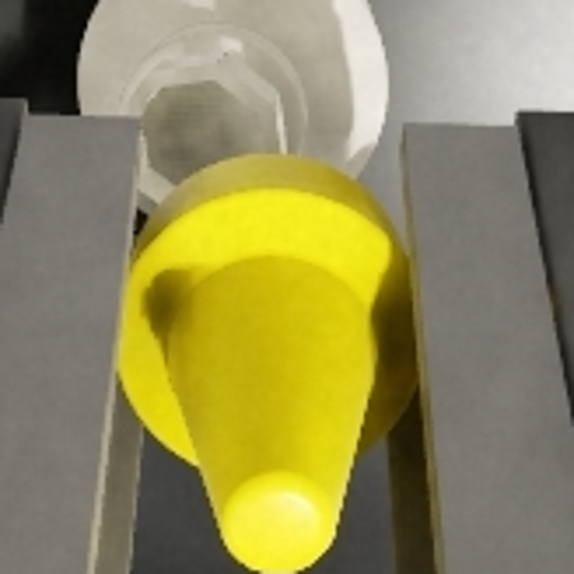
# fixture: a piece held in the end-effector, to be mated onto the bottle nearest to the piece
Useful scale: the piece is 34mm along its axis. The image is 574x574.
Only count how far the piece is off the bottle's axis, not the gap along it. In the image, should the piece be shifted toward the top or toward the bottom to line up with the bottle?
Toward the top

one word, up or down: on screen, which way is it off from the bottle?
down

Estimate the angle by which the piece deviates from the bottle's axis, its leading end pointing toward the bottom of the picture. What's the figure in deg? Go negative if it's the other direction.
-1
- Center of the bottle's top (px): [196, 150]
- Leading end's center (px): [269, 286]
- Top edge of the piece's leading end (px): [268, 150]
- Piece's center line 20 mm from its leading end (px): [273, 401]
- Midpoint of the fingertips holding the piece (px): [269, 233]
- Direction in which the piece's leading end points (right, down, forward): [-0.03, -0.29, 0.96]

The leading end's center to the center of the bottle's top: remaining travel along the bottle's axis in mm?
Hard to tell from nearly end-on: probably 16 to 28 mm. A side view would settle it.
